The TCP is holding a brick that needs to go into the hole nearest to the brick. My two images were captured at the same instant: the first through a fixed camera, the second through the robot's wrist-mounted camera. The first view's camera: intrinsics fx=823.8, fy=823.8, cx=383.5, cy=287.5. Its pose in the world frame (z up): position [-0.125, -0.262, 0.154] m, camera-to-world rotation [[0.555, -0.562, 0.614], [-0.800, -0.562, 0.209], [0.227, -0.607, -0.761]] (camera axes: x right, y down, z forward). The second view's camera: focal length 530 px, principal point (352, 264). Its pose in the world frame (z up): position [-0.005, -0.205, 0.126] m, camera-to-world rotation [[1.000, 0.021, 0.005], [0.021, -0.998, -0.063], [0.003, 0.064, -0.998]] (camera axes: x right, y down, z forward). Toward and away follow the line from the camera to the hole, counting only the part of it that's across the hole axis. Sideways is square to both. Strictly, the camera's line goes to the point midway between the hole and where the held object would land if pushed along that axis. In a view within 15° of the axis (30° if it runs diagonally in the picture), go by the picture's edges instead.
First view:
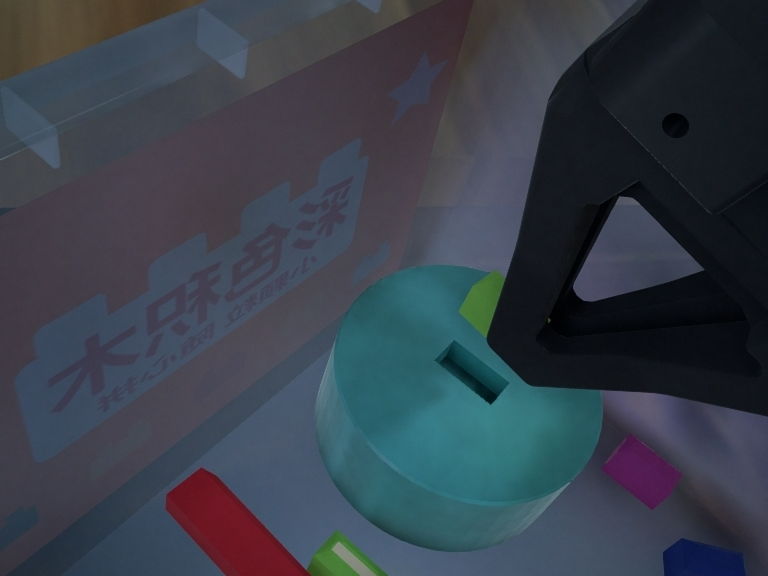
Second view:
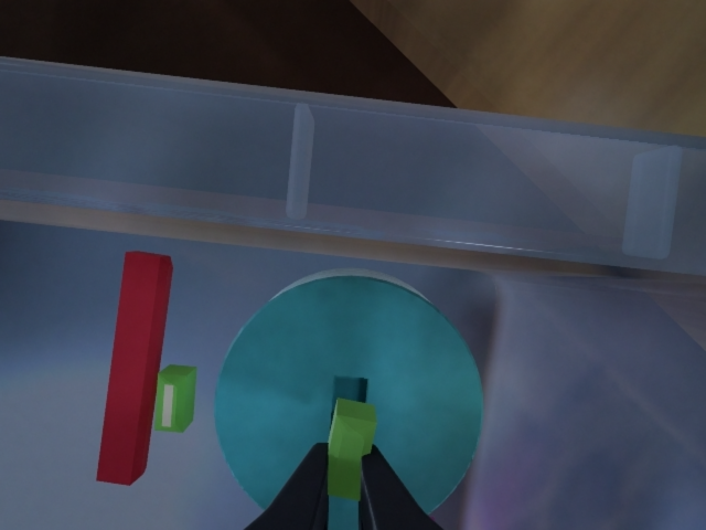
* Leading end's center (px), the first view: (495, 328)
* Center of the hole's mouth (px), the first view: (472, 371)
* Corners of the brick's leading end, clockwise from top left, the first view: (458, 311), (480, 295), (533, 344), (511, 362)
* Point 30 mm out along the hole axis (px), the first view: (516, 295)
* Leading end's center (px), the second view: (348, 437)
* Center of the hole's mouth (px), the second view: (348, 410)
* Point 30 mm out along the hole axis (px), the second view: (348, 464)
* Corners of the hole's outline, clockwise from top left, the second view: (334, 375), (369, 378), (363, 445), (328, 442)
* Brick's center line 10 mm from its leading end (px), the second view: (348, 459)
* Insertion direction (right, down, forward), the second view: [0.00, -0.06, 1.00]
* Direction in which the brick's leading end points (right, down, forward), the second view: [-0.01, -0.09, 1.00]
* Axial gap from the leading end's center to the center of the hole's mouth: 17.8 mm
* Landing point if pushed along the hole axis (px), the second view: (348, 409)
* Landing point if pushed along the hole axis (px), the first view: (470, 370)
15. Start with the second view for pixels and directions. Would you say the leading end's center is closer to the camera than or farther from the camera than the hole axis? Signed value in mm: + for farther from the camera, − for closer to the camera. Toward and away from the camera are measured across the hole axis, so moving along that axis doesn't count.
-0.3
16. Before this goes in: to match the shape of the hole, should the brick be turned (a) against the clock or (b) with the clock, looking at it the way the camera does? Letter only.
a
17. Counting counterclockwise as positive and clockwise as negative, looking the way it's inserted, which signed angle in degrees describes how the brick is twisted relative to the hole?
-7.2°
